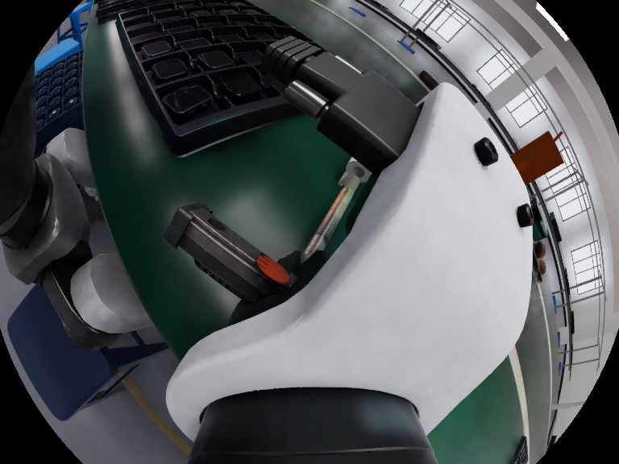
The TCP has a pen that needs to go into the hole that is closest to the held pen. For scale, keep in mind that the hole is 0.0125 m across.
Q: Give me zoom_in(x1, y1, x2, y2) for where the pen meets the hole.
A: zoom_in(300, 130, 400, 230)
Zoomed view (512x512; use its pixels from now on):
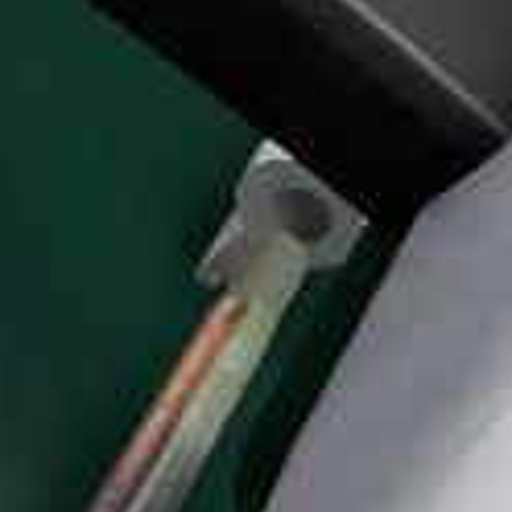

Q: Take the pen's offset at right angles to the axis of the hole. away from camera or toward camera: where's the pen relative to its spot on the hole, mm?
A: toward camera, 7 mm

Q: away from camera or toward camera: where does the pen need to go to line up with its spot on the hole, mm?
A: away from camera, 7 mm

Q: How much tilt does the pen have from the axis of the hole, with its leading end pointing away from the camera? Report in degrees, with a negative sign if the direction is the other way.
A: -5

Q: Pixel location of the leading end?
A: (283, 250)

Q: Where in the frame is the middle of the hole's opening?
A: (298, 215)

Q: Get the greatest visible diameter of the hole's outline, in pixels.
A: 69 px

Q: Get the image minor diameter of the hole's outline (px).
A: 51 px

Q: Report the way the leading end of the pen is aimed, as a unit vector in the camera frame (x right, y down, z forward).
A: [0.48, -0.77, 0.43]

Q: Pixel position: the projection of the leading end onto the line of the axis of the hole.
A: (265, 275)

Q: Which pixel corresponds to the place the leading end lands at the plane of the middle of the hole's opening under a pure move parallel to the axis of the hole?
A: (316, 190)
